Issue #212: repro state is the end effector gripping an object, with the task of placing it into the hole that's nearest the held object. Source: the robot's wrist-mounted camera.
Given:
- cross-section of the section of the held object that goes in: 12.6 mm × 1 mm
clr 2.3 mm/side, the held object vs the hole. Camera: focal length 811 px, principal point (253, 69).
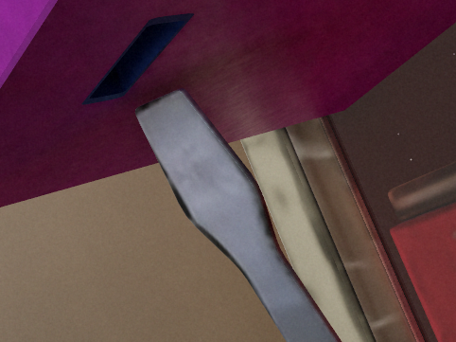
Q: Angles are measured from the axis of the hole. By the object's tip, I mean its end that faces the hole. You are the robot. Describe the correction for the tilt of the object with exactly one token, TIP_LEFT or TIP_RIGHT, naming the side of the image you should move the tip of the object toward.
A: TIP_RIGHT
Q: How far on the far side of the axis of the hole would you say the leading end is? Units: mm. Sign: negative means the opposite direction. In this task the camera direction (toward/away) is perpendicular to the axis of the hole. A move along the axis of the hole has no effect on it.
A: 10.0
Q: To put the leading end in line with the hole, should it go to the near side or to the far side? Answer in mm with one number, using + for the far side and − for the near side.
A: -10.0
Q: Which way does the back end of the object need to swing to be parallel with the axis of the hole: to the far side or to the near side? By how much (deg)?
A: near side, 16°
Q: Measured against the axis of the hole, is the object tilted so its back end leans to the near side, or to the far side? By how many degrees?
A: far side, 16°
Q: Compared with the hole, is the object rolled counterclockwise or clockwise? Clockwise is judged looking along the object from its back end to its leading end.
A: clockwise
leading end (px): (154, 95)
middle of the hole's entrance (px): (135, 61)
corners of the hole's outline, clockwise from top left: (148, 25), (186, 19), (124, 92), (87, 99)
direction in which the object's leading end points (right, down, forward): [-0.55, -0.84, 0.00]
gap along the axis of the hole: 1.8 mm
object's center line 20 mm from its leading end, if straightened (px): (219, 229)
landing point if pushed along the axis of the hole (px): (149, 84)
